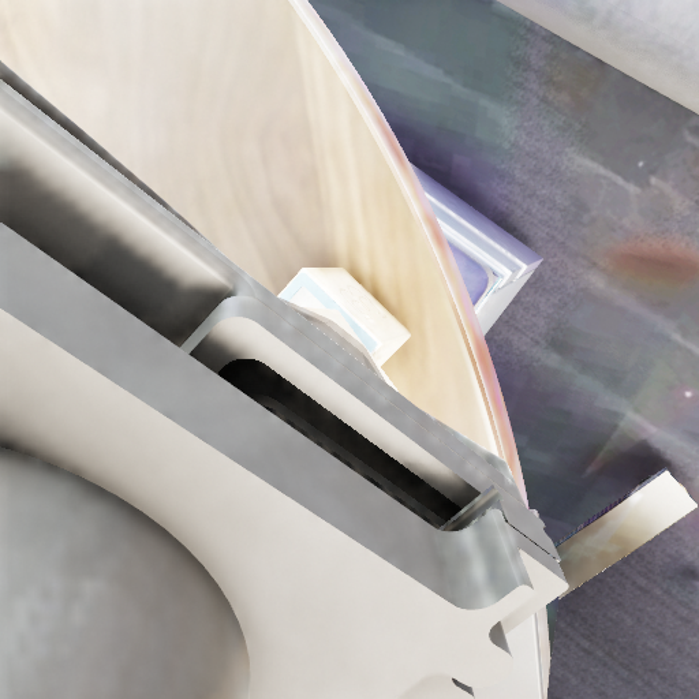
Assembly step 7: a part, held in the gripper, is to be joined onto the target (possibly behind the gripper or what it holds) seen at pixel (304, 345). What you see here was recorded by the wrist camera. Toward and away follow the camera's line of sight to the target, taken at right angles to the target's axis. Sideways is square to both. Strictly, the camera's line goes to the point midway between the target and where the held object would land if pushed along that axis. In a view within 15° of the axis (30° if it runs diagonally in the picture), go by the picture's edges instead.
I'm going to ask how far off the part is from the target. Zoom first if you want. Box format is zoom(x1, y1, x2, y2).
zoom(180, 220, 530, 570)
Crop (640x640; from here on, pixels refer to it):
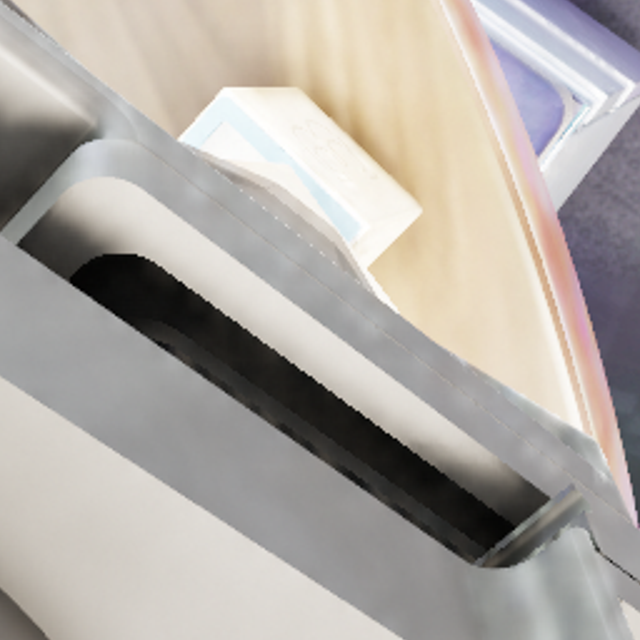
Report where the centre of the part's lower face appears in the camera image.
[274, 312]
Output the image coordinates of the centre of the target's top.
[227, 228]
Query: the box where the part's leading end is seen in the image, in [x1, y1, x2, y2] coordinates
[139, 159, 421, 462]
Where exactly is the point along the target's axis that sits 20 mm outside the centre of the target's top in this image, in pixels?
[166, 253]
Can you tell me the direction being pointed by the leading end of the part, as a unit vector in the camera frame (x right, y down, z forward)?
[0.37, -0.06, 0.93]
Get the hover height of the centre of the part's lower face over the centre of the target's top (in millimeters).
4.1
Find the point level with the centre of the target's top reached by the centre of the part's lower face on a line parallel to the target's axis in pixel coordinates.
[284, 306]
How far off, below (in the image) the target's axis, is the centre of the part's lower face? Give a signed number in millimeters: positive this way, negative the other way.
13.3
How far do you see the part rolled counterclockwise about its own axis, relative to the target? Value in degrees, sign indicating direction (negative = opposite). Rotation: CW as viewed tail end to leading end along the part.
-6
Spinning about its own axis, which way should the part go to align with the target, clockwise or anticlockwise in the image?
It should go anticlockwise.
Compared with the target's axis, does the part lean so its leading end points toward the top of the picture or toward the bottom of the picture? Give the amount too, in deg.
6° down
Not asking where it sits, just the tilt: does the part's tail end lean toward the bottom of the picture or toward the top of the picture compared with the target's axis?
up
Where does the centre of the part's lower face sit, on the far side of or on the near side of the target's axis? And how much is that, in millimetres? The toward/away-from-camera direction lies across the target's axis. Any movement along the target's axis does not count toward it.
2.6 mm to the near side
